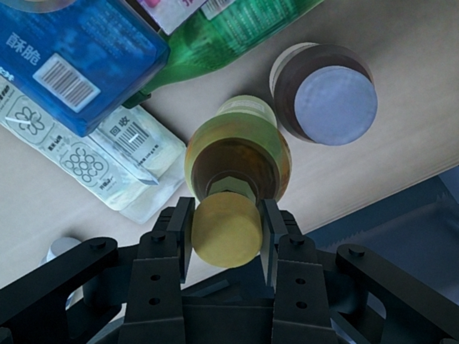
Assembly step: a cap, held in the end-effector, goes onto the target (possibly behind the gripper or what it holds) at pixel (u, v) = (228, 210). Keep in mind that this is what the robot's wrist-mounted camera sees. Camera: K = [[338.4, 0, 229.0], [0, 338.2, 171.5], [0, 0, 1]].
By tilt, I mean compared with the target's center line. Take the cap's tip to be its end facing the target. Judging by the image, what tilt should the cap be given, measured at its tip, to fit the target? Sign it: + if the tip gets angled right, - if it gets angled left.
7°
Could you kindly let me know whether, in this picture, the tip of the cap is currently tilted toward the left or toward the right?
The tip is tilted toward the left.
